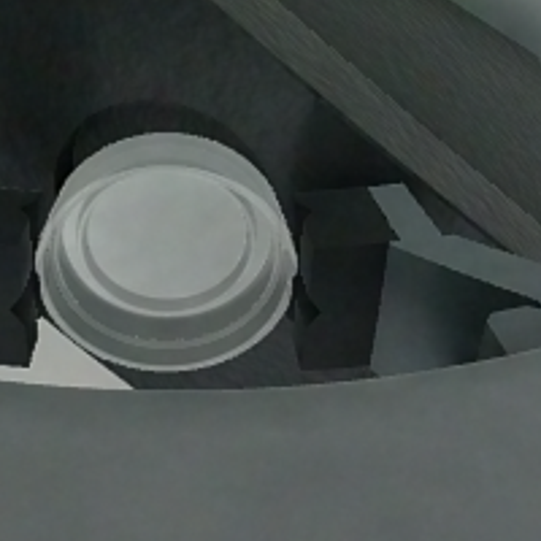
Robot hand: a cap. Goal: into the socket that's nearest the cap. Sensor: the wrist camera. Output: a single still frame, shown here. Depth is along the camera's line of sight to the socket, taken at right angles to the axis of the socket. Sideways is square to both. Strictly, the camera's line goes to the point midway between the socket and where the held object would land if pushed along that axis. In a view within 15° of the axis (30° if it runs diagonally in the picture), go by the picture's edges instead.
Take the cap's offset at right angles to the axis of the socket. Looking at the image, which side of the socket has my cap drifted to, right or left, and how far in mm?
Right, 2.7 mm
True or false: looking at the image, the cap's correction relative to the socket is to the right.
False
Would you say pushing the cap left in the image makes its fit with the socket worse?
No
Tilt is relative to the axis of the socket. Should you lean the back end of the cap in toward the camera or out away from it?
away
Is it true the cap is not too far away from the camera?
No
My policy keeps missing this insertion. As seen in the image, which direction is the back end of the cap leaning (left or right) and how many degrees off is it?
Right, 12.2 degrees
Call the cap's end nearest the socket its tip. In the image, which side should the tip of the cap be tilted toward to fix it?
Right
